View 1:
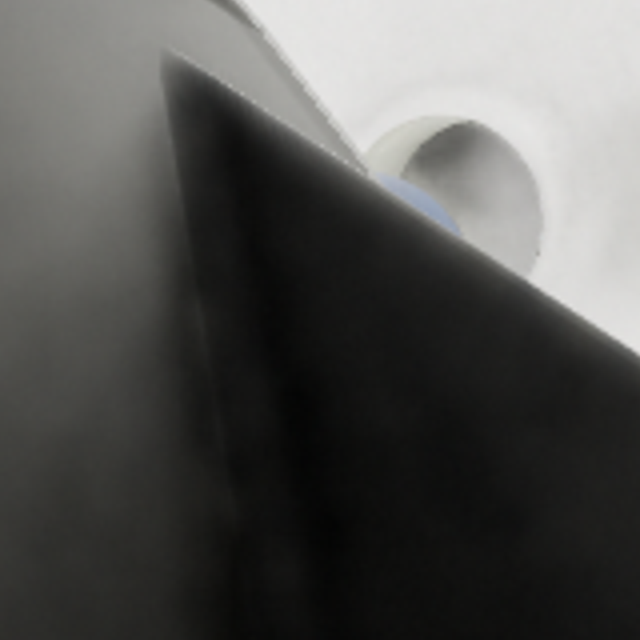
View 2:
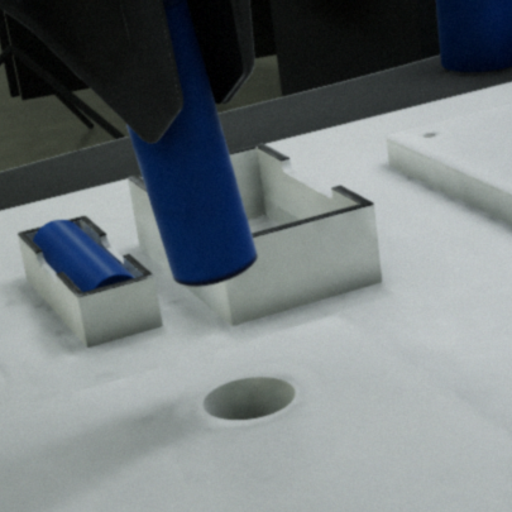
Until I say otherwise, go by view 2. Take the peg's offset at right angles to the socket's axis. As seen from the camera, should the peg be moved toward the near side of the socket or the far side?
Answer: near

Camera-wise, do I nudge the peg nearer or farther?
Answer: nearer

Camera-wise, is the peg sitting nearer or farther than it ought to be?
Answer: farther

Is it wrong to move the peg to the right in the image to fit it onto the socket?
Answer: No

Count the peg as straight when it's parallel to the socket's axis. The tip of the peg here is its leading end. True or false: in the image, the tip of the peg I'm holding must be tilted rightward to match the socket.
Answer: False

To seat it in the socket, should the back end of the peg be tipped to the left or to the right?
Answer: right

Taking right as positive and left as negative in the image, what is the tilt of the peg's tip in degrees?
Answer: 7°
